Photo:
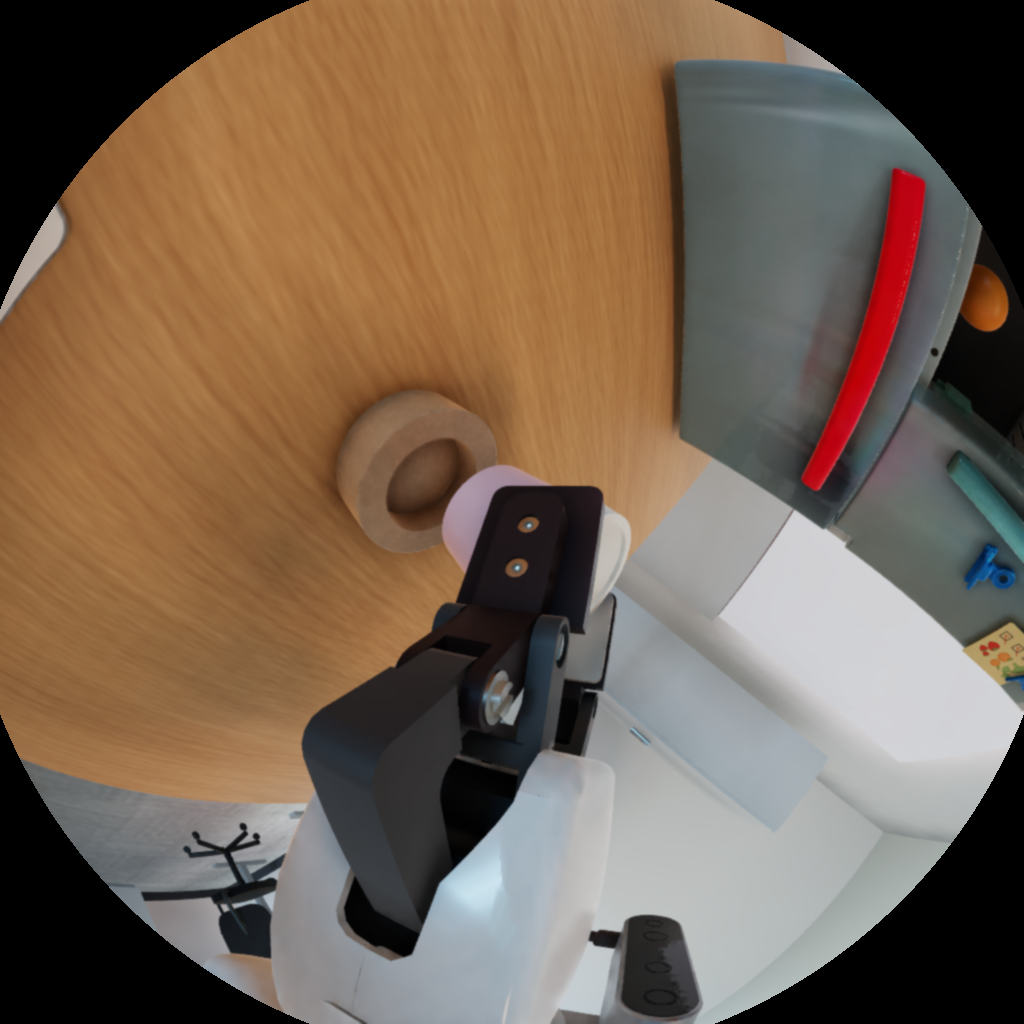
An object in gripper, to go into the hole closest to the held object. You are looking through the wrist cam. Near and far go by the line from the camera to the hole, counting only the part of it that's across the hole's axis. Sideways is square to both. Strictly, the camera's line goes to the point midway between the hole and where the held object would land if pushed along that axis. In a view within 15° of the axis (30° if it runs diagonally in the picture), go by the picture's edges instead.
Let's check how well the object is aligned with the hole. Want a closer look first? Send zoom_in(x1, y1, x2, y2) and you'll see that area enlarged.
zoom_in(320, 380, 580, 640)
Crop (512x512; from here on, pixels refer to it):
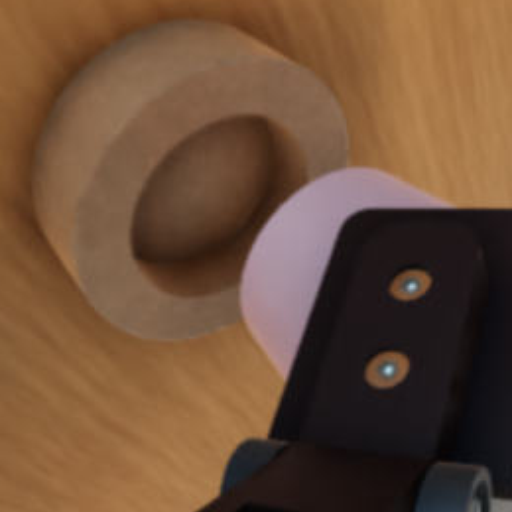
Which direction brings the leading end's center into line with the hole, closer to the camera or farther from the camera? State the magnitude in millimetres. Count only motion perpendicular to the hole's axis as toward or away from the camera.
closer, 2.1 mm
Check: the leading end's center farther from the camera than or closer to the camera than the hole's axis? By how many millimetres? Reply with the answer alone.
farther, 2.1 mm
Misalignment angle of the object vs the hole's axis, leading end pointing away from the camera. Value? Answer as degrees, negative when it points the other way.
6
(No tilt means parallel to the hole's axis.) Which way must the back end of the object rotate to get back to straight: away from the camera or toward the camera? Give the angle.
Away from the camera, 6°
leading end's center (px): [333, 265]
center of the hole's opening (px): [224, 210]
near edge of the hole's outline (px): [162, 157]
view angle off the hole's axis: 45°
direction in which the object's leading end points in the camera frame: [-0.61, -0.48, 0.63]
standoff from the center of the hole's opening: 32.4 mm
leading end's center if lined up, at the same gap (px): [306, 286]
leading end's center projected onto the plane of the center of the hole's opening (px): [248, 192]
